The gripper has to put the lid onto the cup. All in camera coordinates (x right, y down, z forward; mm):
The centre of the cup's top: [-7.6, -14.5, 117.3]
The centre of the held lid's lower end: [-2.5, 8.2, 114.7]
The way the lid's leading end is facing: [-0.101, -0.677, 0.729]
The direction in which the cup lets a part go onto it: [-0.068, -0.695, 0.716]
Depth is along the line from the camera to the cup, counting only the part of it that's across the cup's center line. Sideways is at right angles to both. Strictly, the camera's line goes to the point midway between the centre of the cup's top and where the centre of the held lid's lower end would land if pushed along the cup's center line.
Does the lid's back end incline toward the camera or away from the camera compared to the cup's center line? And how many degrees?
toward, 1°

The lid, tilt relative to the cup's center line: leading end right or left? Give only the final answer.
left

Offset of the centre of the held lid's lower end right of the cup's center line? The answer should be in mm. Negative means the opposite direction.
3.8

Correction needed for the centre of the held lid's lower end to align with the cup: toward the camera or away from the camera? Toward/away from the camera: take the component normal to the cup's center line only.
toward
